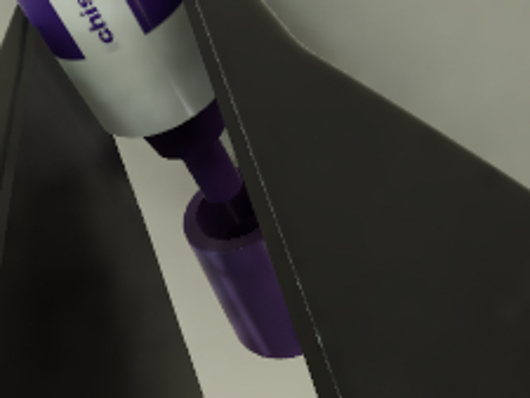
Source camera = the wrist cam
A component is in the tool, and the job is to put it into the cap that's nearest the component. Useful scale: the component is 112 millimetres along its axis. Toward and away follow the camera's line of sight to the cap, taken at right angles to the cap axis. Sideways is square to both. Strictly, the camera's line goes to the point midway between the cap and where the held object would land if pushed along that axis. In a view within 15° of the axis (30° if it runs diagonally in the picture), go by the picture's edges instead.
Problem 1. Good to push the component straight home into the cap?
No. Move the component 3 mm farther from the camera. Then slide it straight in.
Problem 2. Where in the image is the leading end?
(229, 198)
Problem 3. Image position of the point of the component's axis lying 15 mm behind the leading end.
(178, 111)
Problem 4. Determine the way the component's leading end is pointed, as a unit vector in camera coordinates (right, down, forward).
[0.35, 0.64, 0.68]
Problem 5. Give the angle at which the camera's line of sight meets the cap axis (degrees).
48
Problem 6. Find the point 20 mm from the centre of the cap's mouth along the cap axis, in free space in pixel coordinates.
(172, 90)
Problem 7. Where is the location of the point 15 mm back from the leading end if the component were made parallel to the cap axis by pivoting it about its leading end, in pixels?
(179, 108)
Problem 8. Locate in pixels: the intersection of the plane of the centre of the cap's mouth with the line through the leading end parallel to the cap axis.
(242, 221)
